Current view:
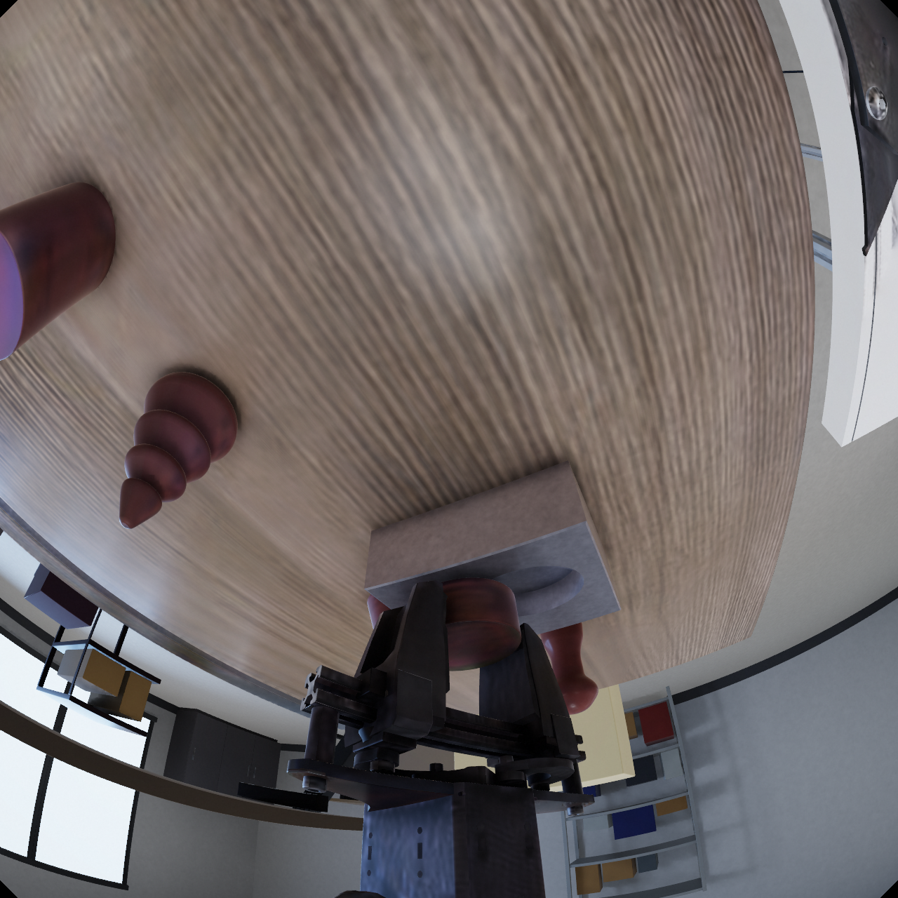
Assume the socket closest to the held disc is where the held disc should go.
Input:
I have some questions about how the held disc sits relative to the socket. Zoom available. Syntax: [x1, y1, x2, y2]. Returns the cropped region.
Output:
[240, 410, 670, 840]
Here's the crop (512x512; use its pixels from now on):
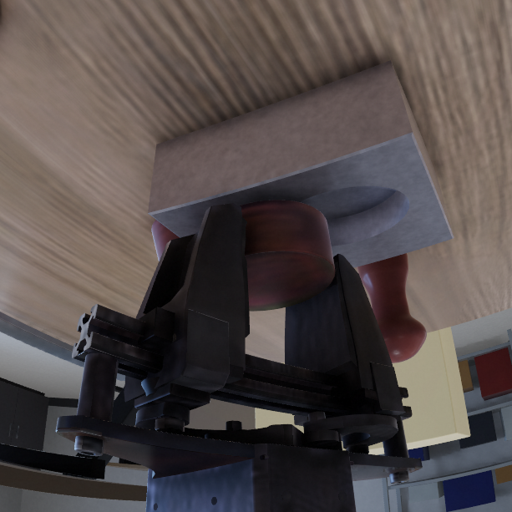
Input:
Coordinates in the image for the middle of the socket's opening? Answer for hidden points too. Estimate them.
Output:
(342, 219)
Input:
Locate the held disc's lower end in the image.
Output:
(262, 234)
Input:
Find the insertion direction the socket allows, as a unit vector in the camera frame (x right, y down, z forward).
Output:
[-0.01, -0.65, 0.76]
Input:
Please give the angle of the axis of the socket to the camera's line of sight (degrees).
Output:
61.2
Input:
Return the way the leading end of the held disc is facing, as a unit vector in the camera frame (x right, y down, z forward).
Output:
[-0.02, -0.55, 0.84]
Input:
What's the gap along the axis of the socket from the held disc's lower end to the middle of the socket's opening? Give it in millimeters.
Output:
3.8 mm
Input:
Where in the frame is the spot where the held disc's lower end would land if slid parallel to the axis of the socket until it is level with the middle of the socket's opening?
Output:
(262, 224)
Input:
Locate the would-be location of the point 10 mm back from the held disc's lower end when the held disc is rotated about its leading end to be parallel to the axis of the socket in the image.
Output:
(263, 263)
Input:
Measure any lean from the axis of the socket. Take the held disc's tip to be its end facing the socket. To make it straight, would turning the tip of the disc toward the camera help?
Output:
Yes
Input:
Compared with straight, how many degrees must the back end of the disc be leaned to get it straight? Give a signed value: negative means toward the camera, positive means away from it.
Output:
+7.8°
